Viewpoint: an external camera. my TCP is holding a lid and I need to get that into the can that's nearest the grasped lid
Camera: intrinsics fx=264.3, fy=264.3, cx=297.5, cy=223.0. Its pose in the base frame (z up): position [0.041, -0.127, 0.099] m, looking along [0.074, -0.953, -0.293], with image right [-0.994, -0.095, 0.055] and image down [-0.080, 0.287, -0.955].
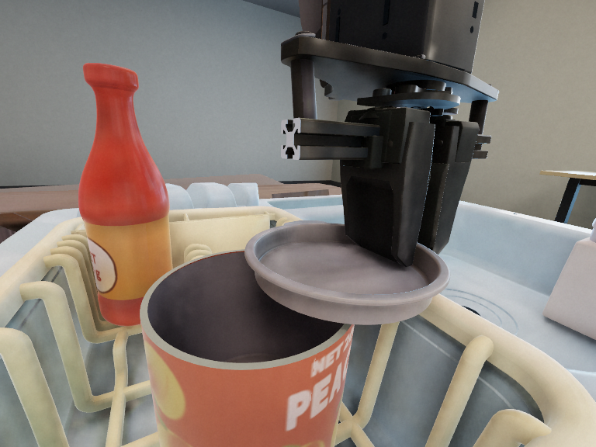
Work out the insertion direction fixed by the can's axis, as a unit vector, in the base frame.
[0.00, 0.00, -1.00]

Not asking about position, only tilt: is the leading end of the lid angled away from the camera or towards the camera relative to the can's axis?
towards

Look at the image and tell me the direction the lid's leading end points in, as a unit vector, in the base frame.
[0.00, 0.03, -1.00]

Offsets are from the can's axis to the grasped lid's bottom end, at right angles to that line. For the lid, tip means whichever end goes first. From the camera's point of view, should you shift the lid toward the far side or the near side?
The near side

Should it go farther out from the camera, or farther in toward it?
Farther in toward the camera, 10.7 mm.
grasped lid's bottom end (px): (339, 271)
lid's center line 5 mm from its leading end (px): (341, 258)
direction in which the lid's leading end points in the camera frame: [-0.06, 0.96, 0.27]
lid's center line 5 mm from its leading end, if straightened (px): (341, 258)
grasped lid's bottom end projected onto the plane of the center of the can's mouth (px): (339, 277)
